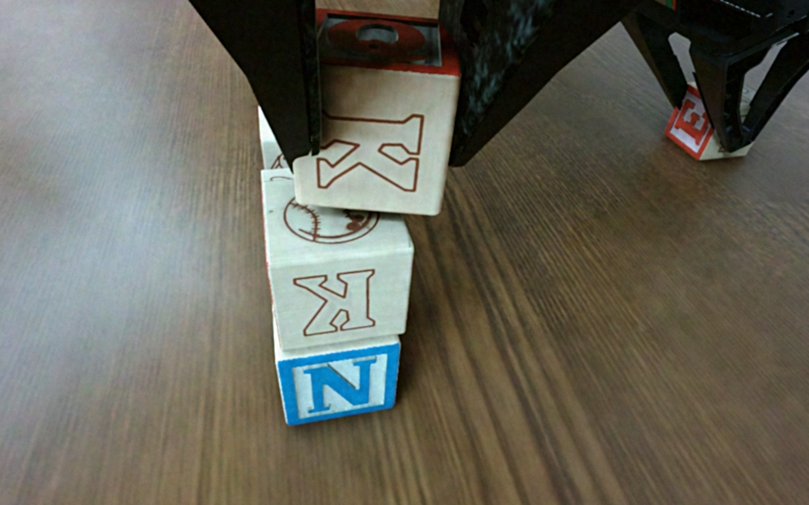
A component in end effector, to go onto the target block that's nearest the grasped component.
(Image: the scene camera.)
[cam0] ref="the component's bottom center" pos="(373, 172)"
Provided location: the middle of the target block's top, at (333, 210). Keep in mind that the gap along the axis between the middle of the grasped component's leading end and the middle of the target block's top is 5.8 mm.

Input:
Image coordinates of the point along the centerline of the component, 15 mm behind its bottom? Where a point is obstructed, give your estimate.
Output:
(376, 110)
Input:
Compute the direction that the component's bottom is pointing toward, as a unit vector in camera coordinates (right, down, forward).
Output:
[-0.08, 0.75, 0.66]
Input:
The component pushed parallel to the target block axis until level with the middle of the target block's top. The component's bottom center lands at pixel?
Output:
(372, 193)
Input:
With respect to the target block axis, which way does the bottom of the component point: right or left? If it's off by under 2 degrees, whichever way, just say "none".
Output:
none
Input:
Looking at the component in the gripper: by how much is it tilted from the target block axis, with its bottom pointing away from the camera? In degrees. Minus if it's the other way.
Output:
-1
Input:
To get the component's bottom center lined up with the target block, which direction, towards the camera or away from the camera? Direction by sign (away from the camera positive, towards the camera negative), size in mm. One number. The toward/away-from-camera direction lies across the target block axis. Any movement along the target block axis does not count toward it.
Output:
-6.6
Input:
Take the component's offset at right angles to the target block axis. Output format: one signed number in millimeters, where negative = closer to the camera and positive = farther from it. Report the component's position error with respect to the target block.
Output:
6.6
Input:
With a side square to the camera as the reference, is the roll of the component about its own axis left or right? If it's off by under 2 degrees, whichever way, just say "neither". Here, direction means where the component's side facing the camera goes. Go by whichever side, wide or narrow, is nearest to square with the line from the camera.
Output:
Left
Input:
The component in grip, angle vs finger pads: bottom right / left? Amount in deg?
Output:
0 degrees
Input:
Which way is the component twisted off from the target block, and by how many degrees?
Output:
Clockwise, 15°
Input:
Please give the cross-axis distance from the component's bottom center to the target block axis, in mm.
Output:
11.2
